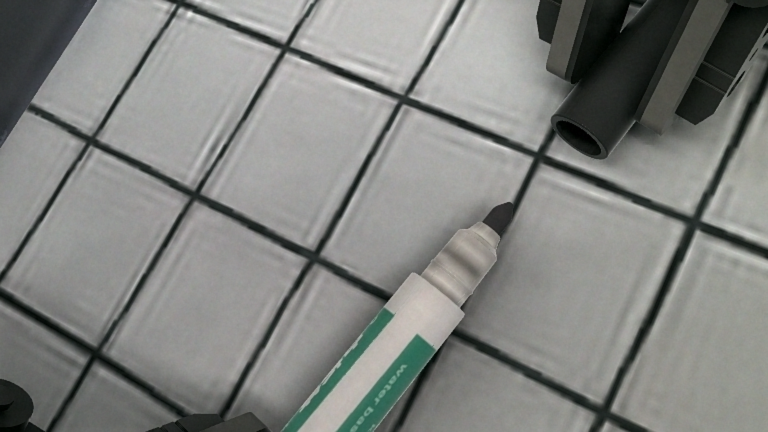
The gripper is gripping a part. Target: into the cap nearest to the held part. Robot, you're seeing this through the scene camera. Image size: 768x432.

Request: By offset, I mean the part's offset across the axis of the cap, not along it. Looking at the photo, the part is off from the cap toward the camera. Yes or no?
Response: Yes
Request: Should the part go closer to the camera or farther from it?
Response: Farther
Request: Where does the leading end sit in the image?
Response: (511, 203)
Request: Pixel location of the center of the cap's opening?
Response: (578, 138)
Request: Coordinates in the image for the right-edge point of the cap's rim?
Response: (599, 154)
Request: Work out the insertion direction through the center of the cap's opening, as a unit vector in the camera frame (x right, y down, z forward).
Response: [0.62, -0.77, 0.11]
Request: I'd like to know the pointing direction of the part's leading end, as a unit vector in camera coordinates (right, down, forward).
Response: [0.63, -0.76, 0.12]
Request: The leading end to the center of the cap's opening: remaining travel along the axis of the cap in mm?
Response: 21.9 mm
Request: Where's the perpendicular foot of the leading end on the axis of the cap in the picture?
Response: (520, 212)
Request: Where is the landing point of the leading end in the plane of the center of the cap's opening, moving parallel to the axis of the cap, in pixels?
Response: (569, 128)
